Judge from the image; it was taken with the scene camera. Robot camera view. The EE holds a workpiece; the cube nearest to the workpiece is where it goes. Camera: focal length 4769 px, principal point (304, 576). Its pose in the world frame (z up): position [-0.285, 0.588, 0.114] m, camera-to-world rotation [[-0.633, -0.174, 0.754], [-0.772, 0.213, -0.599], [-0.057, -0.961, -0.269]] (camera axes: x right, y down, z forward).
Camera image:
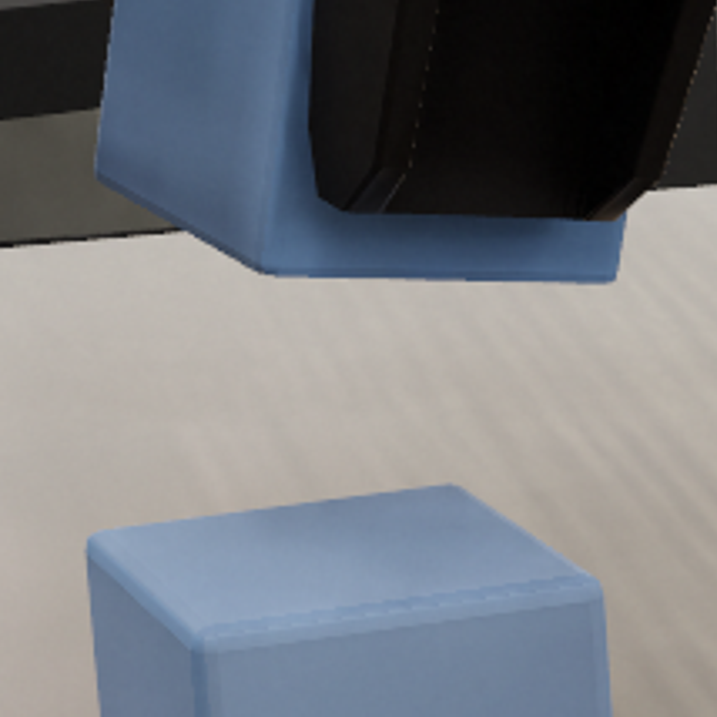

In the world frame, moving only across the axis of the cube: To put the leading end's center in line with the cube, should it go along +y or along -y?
+y
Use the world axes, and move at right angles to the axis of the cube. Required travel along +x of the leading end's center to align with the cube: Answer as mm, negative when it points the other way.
-10
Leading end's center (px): (350, 229)
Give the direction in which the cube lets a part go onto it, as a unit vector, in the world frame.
[0.00, 0.00, -1.00]
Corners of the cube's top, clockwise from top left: (78, 527), (464, 476), (607, 574), (191, 632)
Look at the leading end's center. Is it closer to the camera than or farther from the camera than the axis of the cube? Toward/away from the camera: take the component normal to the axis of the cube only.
Farther
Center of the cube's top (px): (335, 550)
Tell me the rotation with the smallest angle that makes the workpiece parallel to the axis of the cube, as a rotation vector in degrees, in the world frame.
[-8, 7, 0]
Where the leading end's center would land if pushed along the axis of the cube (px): (365, 492)
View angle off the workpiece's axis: 78 degrees
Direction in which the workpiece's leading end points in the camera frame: [-0.13, 0.95, 0.27]
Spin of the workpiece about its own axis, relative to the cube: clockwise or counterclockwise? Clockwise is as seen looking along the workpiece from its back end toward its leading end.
Counterclockwise
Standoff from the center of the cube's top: 19 mm
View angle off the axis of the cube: 75 degrees
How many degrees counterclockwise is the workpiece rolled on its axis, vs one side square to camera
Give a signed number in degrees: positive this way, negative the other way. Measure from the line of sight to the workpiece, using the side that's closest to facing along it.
28
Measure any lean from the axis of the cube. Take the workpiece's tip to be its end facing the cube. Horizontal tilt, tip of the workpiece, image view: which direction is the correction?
Right
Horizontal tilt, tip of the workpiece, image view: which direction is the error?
Left
